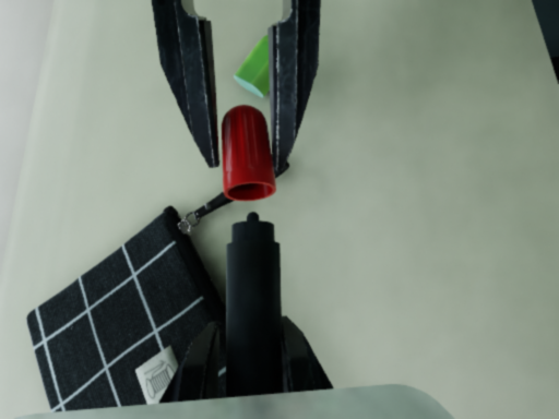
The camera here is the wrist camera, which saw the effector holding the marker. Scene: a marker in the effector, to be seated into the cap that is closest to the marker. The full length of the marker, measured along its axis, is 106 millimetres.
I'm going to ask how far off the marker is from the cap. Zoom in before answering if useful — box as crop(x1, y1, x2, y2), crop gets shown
crop(120, 120, 400, 400)
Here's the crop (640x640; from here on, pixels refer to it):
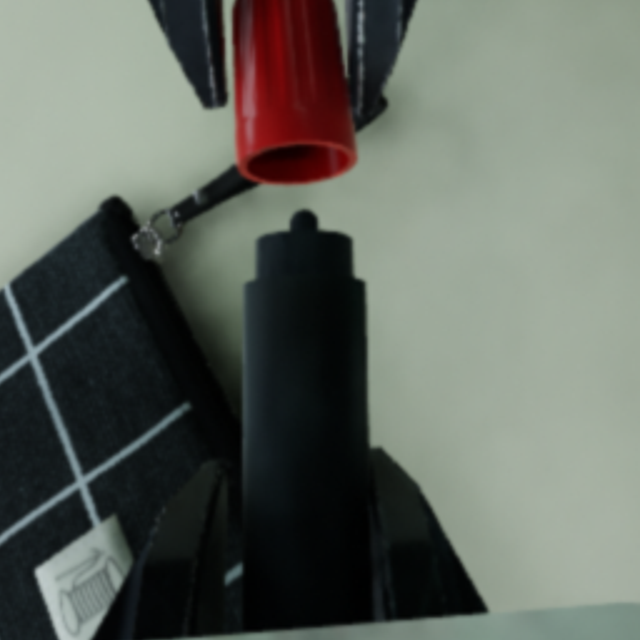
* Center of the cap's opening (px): (297, 164)
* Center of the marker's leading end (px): (303, 209)
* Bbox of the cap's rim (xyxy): [246, 144, 349, 182]
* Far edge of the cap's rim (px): (299, 182)
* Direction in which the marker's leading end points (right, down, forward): [-0.03, -0.96, 0.27]
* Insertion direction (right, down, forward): [-0.11, -0.94, 0.32]
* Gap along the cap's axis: 7.7 mm
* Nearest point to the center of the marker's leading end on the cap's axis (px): (301, 209)
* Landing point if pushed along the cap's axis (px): (299, 164)
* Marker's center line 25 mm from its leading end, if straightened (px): (317, 367)
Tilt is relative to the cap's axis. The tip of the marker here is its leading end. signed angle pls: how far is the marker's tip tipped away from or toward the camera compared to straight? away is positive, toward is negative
-3.2°
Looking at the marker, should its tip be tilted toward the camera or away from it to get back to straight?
away
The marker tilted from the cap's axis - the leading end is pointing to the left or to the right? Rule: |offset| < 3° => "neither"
Right
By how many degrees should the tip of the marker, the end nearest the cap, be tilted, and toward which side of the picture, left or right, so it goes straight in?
4.2° to the left
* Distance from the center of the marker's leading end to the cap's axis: 0.3 mm
